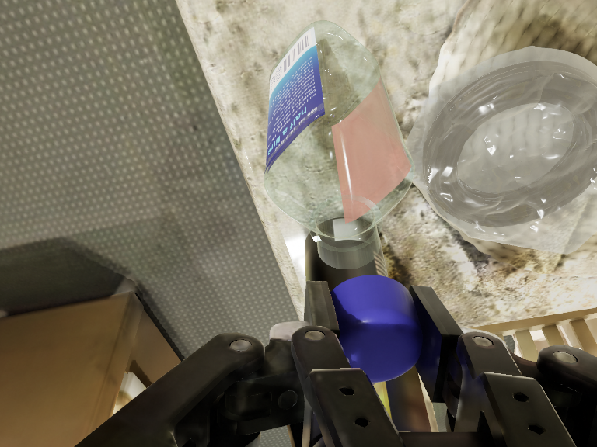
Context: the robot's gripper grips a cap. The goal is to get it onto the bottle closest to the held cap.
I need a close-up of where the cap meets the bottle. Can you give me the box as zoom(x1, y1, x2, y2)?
zoom(220, 110, 510, 400)
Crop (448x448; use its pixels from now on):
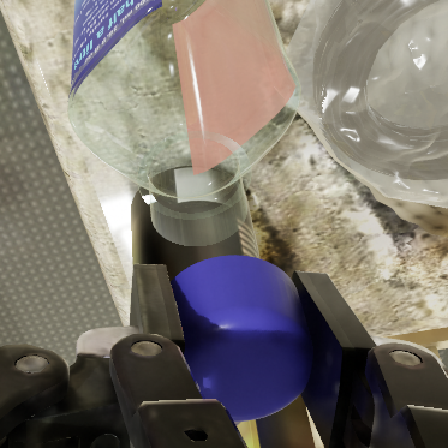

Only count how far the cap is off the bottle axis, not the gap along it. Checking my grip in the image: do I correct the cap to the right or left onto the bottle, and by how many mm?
Left, 3.3 mm

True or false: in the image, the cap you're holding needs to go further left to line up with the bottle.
True

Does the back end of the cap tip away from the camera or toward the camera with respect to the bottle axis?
Toward

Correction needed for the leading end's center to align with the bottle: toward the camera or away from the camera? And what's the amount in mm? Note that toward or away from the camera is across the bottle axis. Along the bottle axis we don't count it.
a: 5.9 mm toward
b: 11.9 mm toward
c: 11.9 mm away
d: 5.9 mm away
d

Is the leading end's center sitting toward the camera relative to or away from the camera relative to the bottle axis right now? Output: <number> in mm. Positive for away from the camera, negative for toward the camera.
-5.9

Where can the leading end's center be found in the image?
(228, 310)

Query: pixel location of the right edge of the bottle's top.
(248, 206)

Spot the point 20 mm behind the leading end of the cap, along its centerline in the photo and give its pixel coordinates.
(241, 379)

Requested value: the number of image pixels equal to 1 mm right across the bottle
3.8

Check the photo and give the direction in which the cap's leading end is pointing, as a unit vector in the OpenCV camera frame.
[-0.01, -0.53, 0.85]

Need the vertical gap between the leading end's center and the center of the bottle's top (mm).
37.4 mm

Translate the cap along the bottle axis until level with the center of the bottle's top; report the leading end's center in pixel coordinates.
(209, 195)

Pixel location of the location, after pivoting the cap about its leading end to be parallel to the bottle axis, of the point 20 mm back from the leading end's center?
(240, 389)

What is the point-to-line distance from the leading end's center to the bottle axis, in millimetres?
6.8 mm
